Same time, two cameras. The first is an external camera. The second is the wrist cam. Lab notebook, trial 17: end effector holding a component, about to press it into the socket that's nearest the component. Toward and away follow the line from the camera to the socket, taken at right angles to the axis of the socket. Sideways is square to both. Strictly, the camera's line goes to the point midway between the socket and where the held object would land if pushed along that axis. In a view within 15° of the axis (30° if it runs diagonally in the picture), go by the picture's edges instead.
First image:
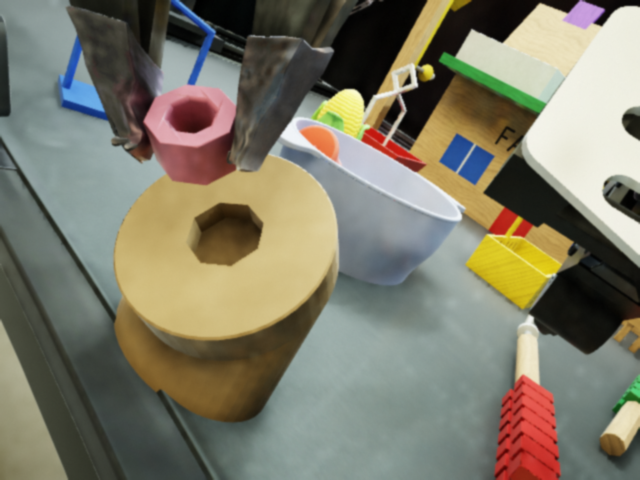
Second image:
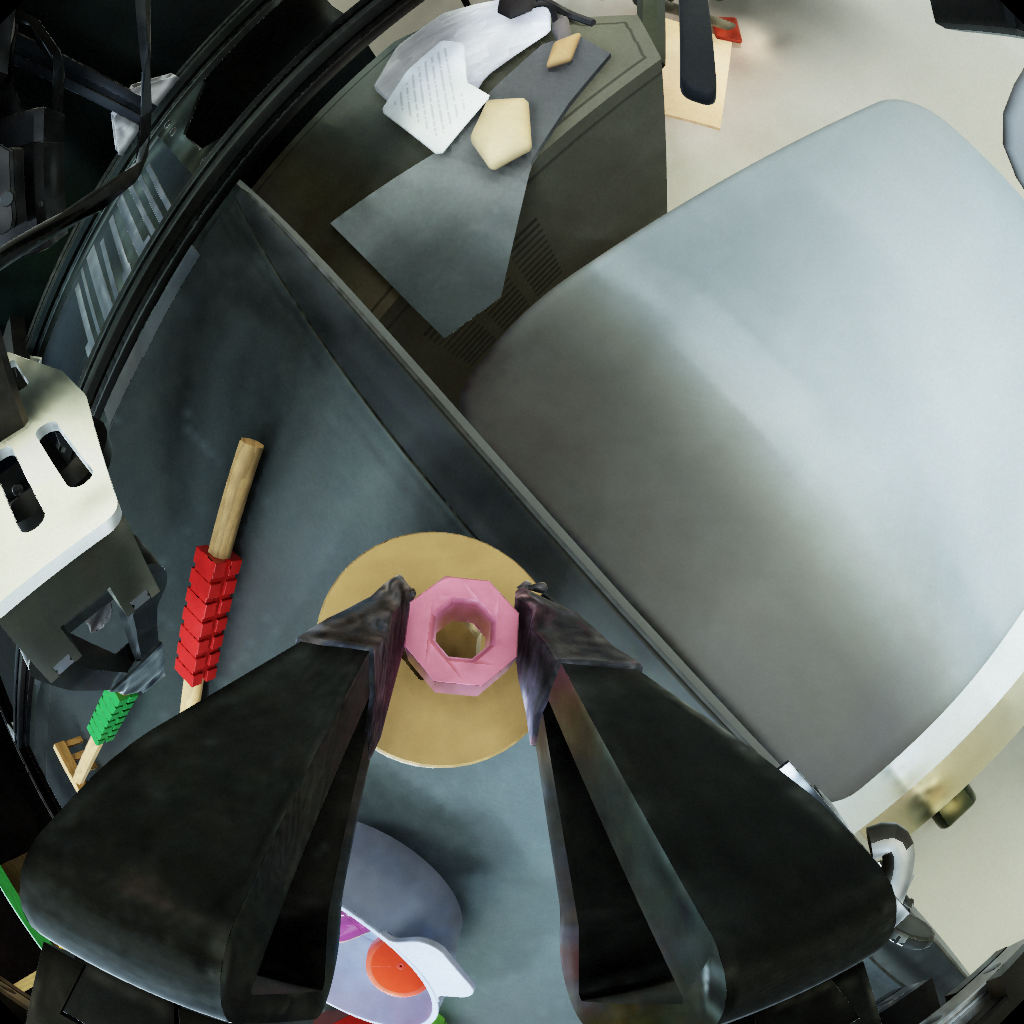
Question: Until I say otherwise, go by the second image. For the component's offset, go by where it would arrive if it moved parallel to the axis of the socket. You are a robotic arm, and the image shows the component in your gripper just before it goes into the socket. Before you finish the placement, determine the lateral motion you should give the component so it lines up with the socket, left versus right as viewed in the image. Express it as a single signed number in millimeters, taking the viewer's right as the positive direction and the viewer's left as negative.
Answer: -2.0 mm

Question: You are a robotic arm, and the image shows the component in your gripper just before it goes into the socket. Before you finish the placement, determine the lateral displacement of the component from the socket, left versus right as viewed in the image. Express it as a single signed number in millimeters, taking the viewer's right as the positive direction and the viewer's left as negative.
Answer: +2.0 mm

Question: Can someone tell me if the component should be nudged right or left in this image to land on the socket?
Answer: It should be nudged left.

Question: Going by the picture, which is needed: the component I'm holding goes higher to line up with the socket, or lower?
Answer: higher

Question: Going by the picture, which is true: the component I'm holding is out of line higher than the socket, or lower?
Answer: lower

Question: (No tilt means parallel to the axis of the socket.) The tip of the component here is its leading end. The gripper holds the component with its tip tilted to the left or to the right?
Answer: The tip is tilted to the right.

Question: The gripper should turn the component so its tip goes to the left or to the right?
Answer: So the tip goes to the left.
